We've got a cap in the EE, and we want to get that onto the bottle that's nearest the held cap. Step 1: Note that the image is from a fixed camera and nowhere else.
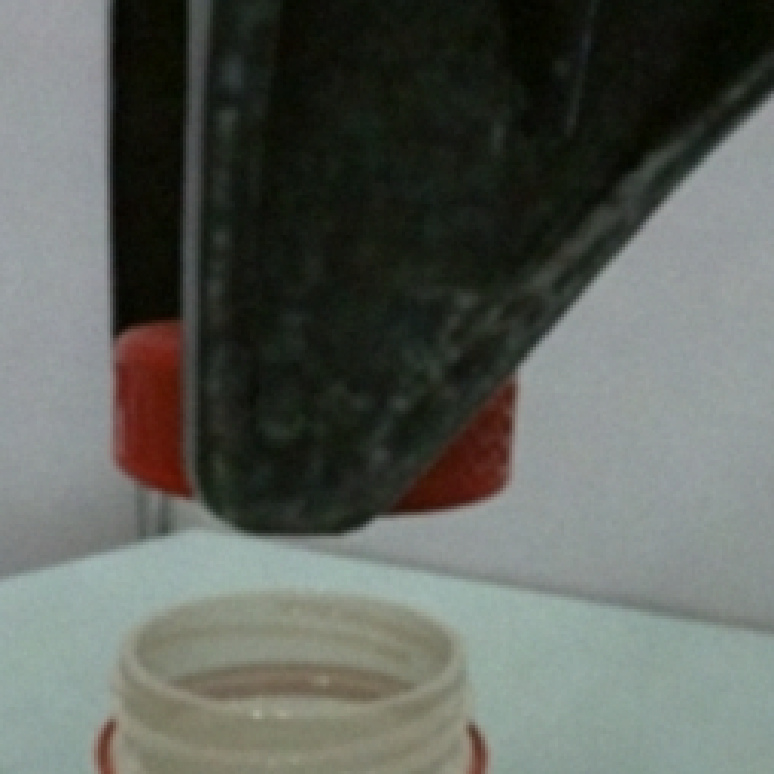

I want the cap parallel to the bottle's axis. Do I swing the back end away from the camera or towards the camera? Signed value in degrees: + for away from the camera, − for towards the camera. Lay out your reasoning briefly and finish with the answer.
If it were straight, the cap would be seen about 82° from end-on
It's seen about 76° from end-on
Its back end leans 82 - 76 = 6° towards the camera, so its leading end points away from the camera
So: 6

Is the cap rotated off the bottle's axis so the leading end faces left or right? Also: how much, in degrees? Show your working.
Leading end at (312, 453)
10 mm back along its center line: (316, 355)
If it were straight, that would be at (312, 354)
The difference has a component of 4.5 px right
At about 10.13 px/mm, that's 4.5 / 10.13 = 0.4 mm
Its back end leans asin(0.4 / 10) = 2° that way, so its leading end points left
So: left, 2°

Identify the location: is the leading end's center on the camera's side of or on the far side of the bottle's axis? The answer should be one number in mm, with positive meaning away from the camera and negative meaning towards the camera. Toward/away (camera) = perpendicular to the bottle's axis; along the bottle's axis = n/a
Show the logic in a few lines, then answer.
Leading end at (312, 453), bottle at (293, 639)
Gap along the axis ≈ 17.5 mm
Pushed straight on, it lands at (310, 618)
Its miss has a component of 20.9 px away from the camera
Scale that way ≈ 3.34 px/mm
Offset = 20.9 / 3.34 = 6.3 mm
So: 6.3

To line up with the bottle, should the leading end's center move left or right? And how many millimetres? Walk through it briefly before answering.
Leading end at (312, 453), bottle at (293, 639)
Gap along the axis ≈ 17.5 mm
Pushed straight on, it lands at (310, 618)
Its miss has a component of 16.1 px right
Scale that way ≈ 9.8 px/mm
Offset = 16.1 / 9.8 = 1.6 mm
So: left, 1.6 mm

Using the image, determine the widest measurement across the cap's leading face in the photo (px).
399 px

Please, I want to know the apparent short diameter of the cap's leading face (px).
104 px

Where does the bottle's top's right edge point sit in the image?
(467, 640)

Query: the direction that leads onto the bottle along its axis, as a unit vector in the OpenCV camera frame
[0.01, 0.98, 0.21]

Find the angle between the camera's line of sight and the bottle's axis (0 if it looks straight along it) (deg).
69°
